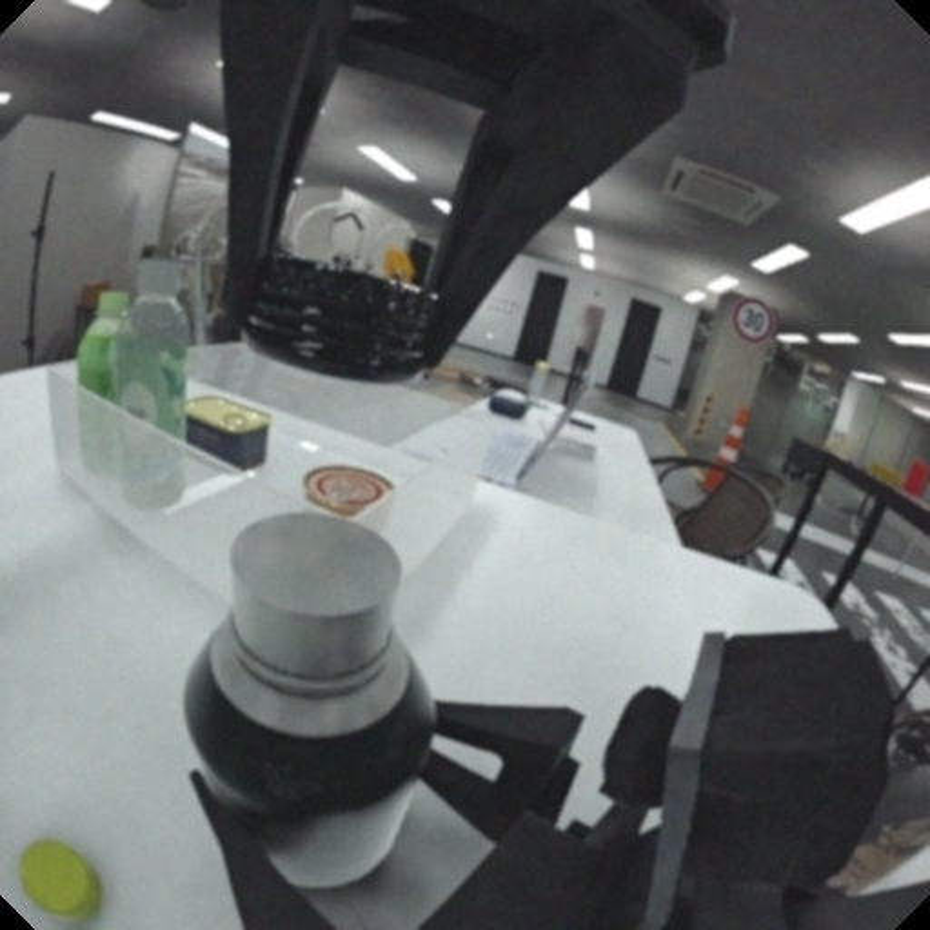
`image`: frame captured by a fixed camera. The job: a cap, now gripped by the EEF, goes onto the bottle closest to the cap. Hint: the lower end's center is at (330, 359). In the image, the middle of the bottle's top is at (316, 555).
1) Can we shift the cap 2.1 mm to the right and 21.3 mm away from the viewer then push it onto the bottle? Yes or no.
No. That move goes the wrong way. Swing the cap's top 4 deg to the left, pivoting on its lower end. Move the cap 2.1 mm to the right and 21.3 mm toward the viewer. Then guide it straight on.
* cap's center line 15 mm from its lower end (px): (349, 289)
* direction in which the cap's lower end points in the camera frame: [-0.31, 0.90, 0.32]
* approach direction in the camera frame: [-0.24, 0.91, 0.34]
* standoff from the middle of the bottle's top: 33.7 mm
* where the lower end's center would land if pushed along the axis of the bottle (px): (311, 502)
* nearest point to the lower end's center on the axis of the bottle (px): (338, 382)
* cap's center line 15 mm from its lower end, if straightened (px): (344, 288)
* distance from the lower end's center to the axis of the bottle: 21.4 mm
